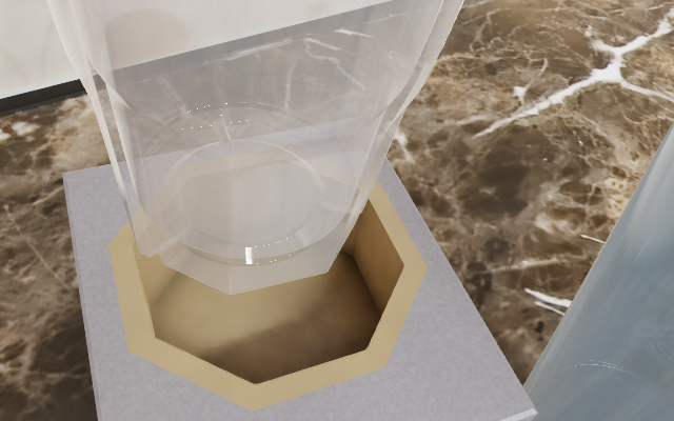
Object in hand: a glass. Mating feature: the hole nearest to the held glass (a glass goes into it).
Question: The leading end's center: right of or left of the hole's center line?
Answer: left

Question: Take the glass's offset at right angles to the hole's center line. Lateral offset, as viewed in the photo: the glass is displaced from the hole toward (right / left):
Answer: Left

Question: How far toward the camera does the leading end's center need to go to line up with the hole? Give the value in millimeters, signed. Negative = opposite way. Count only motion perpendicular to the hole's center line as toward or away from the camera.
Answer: 16.7

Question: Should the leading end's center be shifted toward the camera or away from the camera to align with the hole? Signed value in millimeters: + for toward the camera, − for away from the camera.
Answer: 16.7

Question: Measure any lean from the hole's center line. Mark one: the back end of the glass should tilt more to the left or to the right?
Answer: left

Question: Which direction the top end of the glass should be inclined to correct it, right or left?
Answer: It should be inclined to the left.

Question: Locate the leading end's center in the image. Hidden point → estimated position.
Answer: (245, 197)

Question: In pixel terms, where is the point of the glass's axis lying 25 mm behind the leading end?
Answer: (249, 130)

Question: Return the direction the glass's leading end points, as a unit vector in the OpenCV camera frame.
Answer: [-0.15, 0.65, 0.74]

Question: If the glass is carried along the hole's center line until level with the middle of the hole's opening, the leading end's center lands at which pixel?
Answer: (245, 208)
